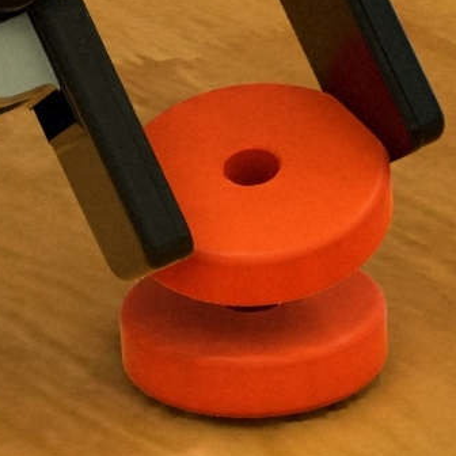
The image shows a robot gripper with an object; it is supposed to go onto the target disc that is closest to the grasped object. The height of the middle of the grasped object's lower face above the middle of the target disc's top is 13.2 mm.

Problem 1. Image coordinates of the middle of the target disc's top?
[251, 298]
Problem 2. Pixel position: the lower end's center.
[257, 217]
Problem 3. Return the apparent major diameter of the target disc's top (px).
265
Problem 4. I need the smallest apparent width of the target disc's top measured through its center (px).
113
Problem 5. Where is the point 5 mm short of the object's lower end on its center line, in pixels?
[254, 190]
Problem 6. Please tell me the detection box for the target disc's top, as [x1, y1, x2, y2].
[119, 244, 384, 358]
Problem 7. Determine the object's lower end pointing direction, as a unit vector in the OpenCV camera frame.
[0.15, 0.77, 0.62]
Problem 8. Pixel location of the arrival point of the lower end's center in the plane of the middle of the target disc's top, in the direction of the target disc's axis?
[261, 302]
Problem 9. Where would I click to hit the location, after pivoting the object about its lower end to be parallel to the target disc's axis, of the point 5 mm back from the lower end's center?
[255, 184]
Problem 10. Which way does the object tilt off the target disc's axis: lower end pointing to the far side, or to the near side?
far side
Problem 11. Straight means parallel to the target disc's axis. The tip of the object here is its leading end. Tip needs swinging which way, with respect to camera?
Toward the camera.
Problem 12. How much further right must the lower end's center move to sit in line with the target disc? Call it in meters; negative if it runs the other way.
-0.0013
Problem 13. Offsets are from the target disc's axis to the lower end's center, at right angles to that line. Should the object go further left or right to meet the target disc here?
left
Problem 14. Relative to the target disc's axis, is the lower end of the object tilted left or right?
right
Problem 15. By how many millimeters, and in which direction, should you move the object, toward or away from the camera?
1.4 mm away from the camera
